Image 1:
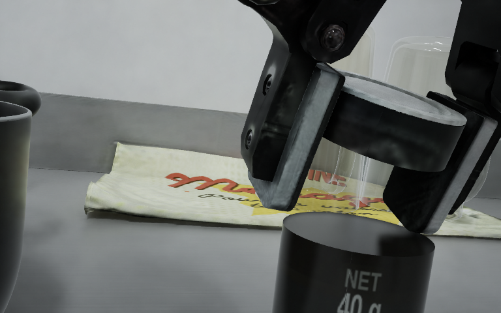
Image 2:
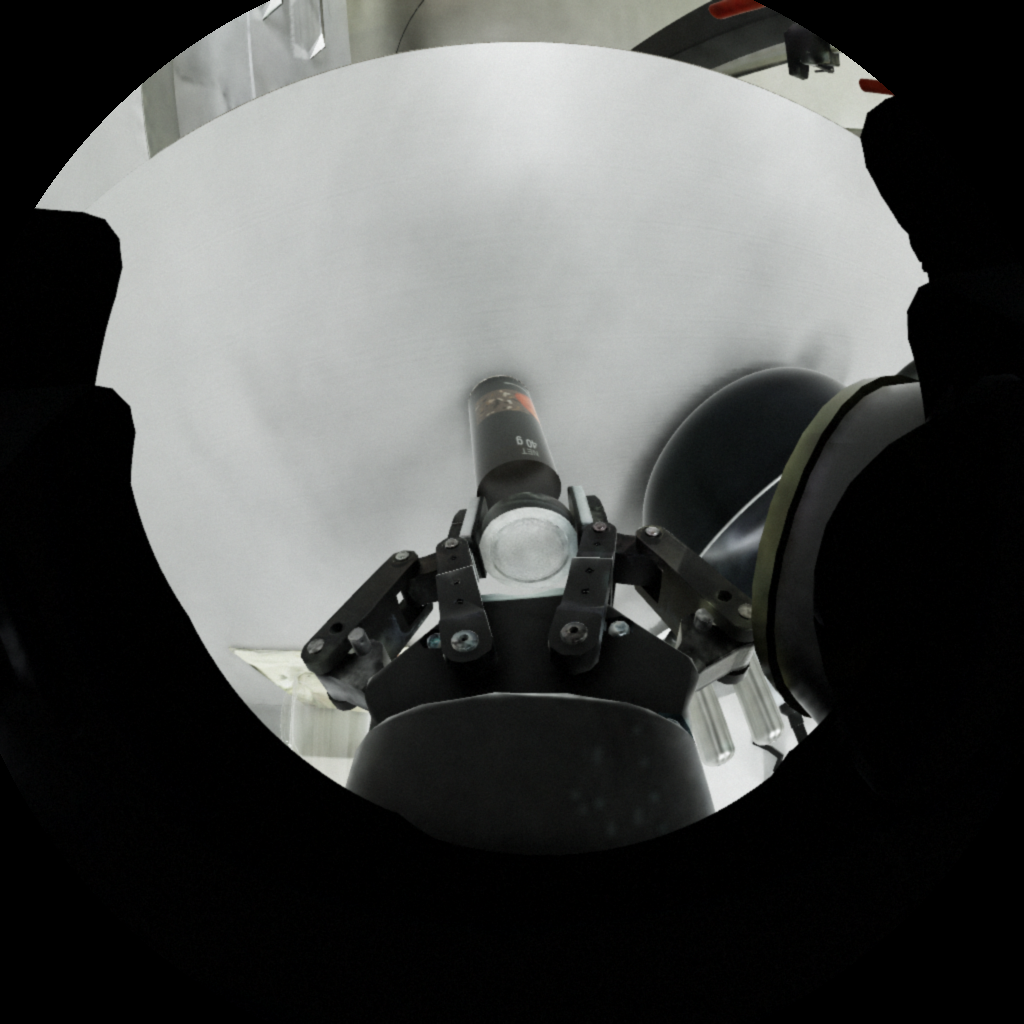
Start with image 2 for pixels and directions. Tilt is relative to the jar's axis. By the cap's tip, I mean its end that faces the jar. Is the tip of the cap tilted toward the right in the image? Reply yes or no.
yes

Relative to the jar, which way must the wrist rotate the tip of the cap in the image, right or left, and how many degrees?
Left, 5 degrees

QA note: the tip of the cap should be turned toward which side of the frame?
Left

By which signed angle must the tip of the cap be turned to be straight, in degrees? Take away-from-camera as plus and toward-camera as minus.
-15°
